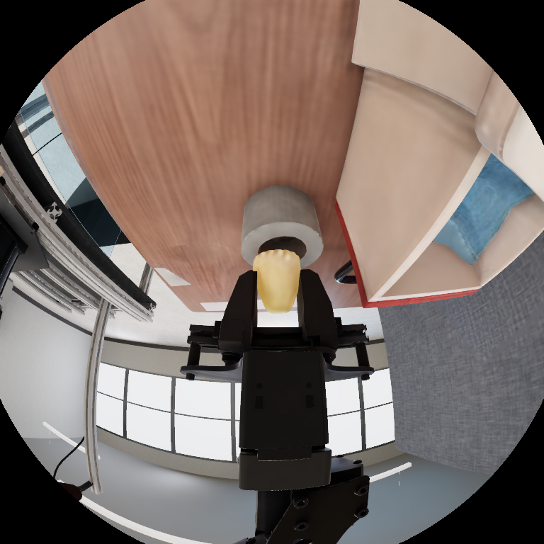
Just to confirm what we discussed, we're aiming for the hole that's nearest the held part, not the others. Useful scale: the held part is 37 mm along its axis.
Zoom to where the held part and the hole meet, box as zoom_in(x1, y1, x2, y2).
zoom_in(210, 230, 350, 370)
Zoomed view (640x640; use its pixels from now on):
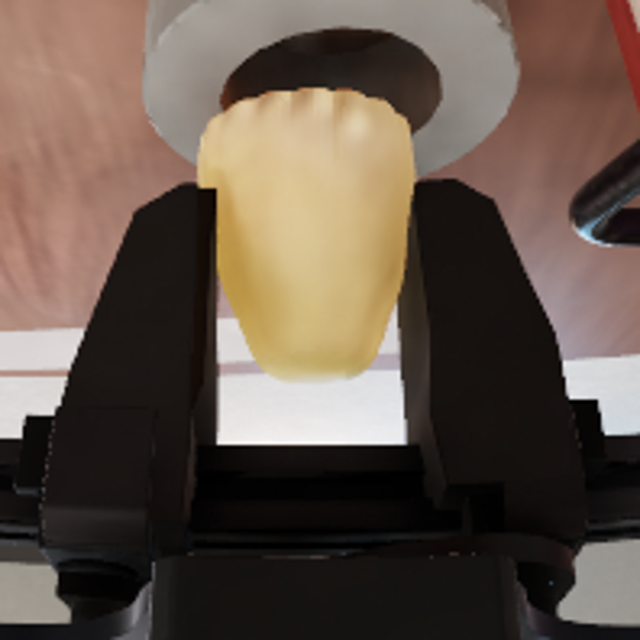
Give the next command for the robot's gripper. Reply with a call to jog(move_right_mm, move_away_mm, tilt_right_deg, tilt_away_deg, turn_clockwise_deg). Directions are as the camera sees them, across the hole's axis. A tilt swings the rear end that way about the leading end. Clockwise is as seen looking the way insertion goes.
jog(4.2, -3.5, 1, -6, 0)
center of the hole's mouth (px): (332,98)
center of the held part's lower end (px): (306,136)
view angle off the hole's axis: 53 degrees
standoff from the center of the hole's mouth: 0.0041 m
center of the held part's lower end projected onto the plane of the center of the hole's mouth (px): (305,114)
